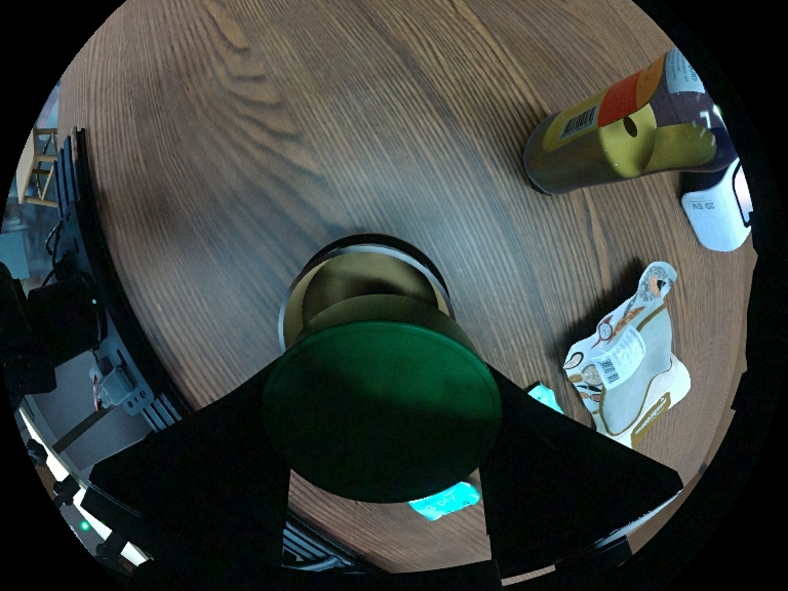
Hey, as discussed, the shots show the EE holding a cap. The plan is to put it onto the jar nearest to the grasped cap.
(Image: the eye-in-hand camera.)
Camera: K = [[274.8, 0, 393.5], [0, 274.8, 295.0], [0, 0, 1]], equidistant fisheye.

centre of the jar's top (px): x=365, y=339
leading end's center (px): x=382, y=392
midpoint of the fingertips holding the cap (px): x=383, y=374
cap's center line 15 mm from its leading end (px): x=381, y=419
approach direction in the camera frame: [-0.03, -0.22, 0.97]
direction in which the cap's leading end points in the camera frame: [-0.01, -0.23, 0.97]
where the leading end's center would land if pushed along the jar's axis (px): x=382, y=388
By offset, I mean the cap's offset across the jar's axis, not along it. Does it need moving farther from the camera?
No.
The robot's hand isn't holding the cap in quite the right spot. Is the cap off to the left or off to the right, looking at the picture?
It's off to the right.
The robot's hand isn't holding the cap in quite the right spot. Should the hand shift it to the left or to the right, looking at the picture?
It should shift it to the left.
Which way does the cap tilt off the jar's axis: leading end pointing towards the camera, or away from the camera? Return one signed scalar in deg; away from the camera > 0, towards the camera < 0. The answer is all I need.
-1
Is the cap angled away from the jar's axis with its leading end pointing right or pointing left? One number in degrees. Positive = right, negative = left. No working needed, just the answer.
1
